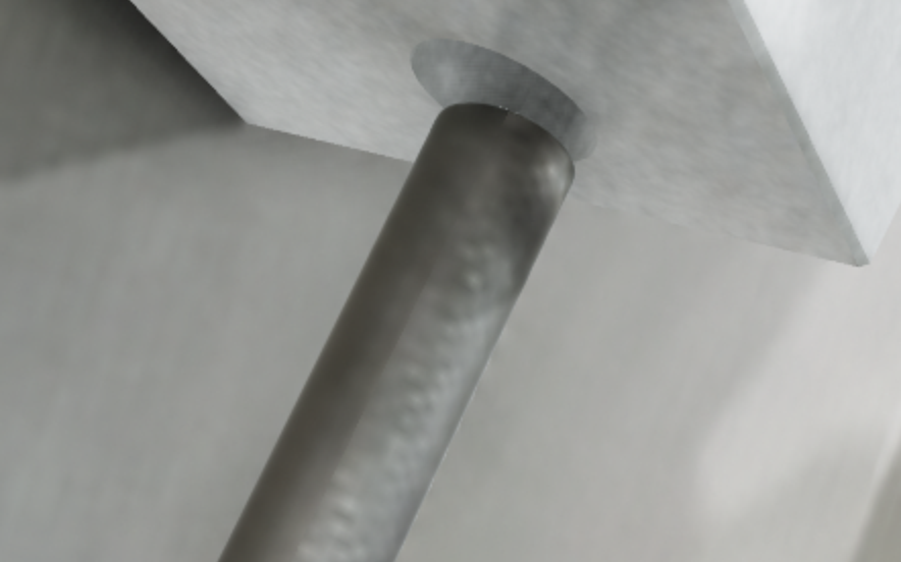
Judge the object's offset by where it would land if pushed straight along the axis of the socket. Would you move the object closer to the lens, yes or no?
No

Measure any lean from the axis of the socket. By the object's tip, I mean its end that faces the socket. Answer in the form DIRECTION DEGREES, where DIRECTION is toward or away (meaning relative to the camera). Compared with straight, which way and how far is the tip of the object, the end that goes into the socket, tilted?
away 4

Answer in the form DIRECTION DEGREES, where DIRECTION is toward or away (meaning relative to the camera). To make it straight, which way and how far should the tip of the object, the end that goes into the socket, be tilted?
toward 4

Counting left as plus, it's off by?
-1.8 mm

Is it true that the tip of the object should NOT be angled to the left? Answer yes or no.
yes

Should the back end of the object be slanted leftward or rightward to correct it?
It should be slanted leftward.
